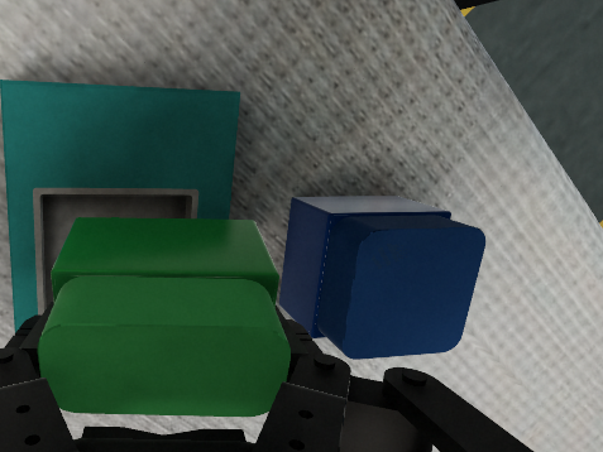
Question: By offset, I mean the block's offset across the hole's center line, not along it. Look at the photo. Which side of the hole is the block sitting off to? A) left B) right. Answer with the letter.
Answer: B
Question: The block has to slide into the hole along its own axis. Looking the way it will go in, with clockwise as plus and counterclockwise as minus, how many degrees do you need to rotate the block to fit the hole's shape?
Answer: +2°
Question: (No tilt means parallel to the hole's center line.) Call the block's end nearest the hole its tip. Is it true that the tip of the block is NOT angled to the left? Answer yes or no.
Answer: yes
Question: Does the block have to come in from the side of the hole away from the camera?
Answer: Yes
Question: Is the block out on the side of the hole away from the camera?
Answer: Yes
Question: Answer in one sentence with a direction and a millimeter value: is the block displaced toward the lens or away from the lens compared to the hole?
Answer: It is displaced 4.9 mm away from the lens.
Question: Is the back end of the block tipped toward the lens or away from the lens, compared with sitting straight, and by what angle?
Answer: Away from the lens, 5°
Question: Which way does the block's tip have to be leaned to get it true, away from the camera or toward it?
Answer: Away
